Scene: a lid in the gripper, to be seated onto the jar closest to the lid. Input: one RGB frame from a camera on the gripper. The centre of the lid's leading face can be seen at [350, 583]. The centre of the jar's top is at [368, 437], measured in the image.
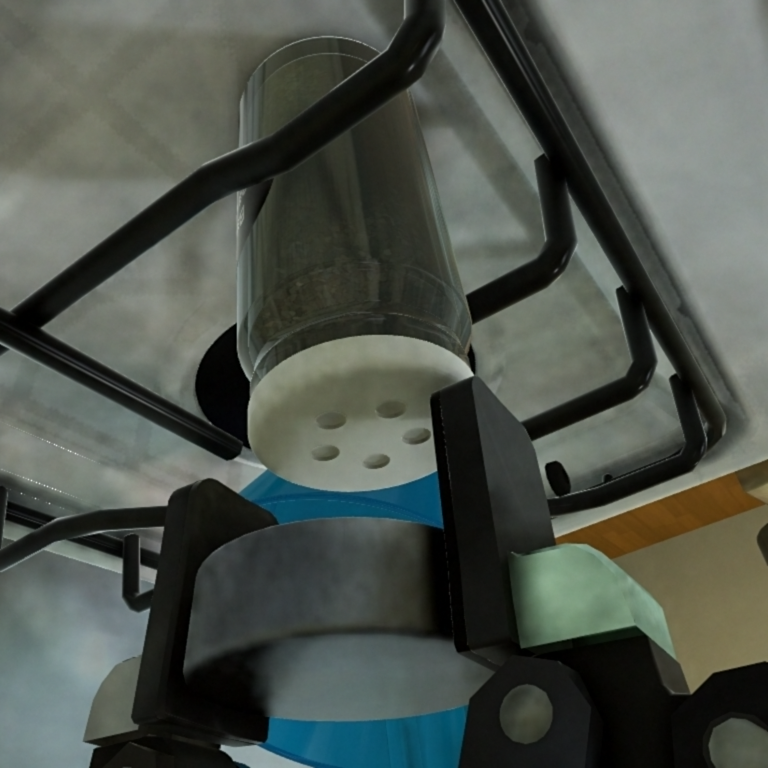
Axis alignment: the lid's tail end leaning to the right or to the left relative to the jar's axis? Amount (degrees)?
5° left

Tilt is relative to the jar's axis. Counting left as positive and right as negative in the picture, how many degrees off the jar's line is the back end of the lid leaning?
5°

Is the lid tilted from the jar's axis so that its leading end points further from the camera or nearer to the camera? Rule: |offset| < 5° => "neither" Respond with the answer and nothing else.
neither
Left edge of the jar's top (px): [249, 451]
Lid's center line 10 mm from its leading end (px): [350, 654]
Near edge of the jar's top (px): [361, 363]
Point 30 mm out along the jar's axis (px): [391, 615]
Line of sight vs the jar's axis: 57°
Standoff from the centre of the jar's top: 25 mm
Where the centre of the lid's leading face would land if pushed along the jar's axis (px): [336, 441]
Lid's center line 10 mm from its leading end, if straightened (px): [357, 654]
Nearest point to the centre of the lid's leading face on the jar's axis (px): [386, 579]
